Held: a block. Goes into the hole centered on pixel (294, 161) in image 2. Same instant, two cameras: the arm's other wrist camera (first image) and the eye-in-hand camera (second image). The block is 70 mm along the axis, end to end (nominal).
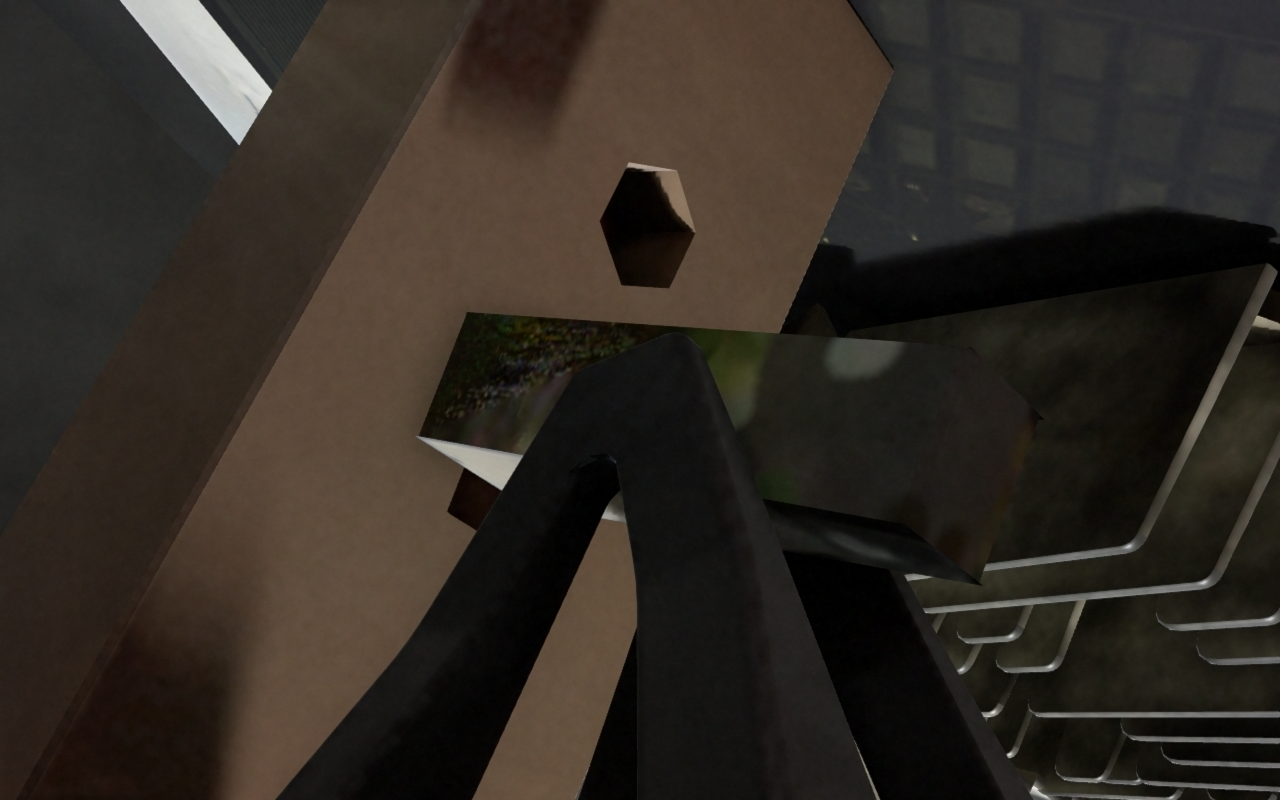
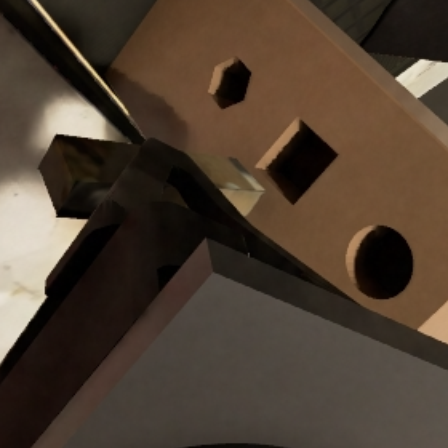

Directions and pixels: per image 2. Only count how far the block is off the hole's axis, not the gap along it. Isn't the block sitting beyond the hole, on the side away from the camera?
Yes
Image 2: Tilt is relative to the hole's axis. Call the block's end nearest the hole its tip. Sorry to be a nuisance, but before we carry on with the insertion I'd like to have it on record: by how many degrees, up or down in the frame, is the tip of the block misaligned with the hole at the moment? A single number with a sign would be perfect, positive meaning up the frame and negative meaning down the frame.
+3°
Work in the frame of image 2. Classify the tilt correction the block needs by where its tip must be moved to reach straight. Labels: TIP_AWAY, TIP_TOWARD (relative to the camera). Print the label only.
TIP_AWAY
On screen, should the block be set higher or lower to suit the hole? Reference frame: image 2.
higher
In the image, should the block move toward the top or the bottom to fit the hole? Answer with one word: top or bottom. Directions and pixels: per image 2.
top
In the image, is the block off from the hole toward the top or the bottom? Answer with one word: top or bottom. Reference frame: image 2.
bottom
